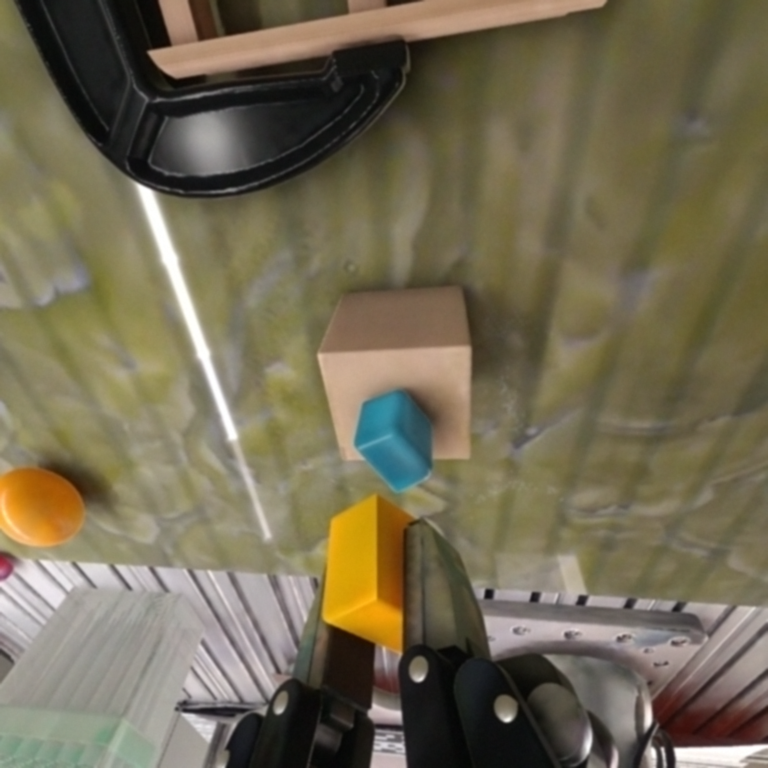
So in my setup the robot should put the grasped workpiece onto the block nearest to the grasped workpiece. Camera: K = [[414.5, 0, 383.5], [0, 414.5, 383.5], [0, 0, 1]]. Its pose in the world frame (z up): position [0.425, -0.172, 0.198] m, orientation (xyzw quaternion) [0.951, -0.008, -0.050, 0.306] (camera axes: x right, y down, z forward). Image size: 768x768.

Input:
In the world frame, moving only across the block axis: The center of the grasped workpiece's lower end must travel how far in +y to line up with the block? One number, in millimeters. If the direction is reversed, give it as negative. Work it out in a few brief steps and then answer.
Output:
Move right ≈ 0.6 mm, along [1.00, -0.09, 0.00]
Move away from the camera ≈ 1.6 mm, along [-0.09, -1.00, 0.00]
y: 0.6 × -0.09 + 1.6 × -1.0 = -1.7 mm
Answer: -1.7
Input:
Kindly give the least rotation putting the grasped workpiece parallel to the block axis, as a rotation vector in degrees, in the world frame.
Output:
[-3, -6, 0]
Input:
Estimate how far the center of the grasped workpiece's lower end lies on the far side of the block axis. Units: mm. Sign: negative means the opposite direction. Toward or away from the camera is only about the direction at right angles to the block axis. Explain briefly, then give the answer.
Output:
Leading end at x=388, y=525, block at x=396, y=465
Gap along the axis ≈ 27.6 mm
Pushed straight on, it lands at x=394, y=462
Its miss has a component of 2.9 px toward the camera
Scale that way ≈ 1.86 px/mm
Offset = 2.9 / 1.86 = 1.6 mm
Answer: -1.6
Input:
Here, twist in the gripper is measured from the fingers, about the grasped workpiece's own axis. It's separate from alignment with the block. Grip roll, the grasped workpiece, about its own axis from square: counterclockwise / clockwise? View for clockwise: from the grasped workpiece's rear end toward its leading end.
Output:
counterclockwise
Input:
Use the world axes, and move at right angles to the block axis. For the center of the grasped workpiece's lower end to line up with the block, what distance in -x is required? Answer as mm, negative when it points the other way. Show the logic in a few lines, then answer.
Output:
Move right ≈ 0.6 mm, along [1.00, -0.09, 0.00]
Move away from the camera ≈ 1.6 mm, along [-0.09, -1.00, 0.00]
x: 0.6 × 1.0 + 1.6 × -0.09 = 0.5 mm
Answer: -0.5
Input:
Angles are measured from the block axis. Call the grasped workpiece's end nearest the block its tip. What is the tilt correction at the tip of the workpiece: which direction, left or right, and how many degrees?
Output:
Right, 6°
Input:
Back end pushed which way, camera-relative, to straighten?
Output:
Toward the camera.
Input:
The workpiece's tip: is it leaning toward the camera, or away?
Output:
toward
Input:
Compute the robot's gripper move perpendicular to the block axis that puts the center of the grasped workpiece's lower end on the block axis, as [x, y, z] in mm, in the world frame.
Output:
[0.4, -1.6, 0.0]
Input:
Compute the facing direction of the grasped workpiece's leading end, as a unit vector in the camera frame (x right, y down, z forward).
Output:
[-0.02, -0.62, 0.78]
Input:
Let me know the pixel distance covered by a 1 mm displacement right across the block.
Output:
2.7
